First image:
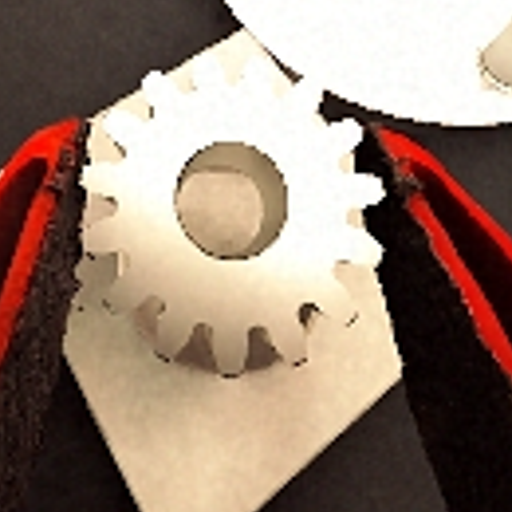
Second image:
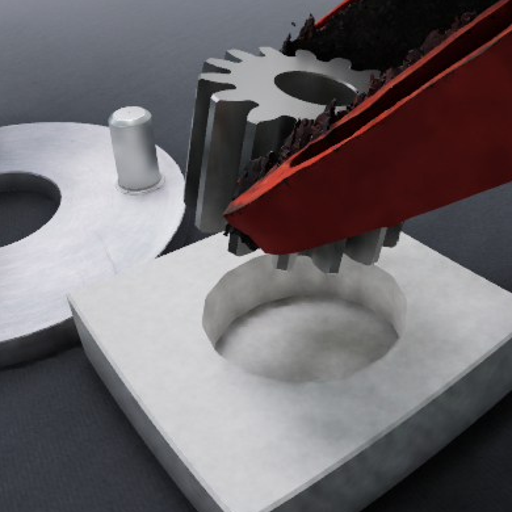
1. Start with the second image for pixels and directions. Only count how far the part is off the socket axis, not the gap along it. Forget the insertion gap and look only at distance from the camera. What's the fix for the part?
Move it away from the camera.
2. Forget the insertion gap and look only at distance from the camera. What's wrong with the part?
Too close to the camera.
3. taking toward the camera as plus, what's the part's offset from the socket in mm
+2.4 mm
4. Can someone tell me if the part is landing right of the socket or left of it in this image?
It's landing left of it.
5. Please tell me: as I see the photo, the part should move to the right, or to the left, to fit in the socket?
To the right
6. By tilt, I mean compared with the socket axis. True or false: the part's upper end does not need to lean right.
true
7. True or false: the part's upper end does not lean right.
false
